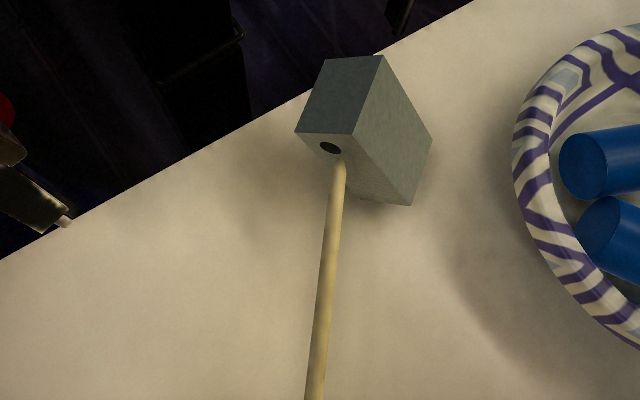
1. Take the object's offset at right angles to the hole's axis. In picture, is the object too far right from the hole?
Yes
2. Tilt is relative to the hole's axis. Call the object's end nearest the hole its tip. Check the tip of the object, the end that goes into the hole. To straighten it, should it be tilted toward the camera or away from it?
Toward the camera
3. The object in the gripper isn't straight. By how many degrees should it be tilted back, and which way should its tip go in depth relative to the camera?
2°, tip toward the camera
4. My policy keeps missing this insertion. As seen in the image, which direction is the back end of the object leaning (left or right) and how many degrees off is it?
Right, 14 degrees
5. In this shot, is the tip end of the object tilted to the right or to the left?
It's tilted to the left.
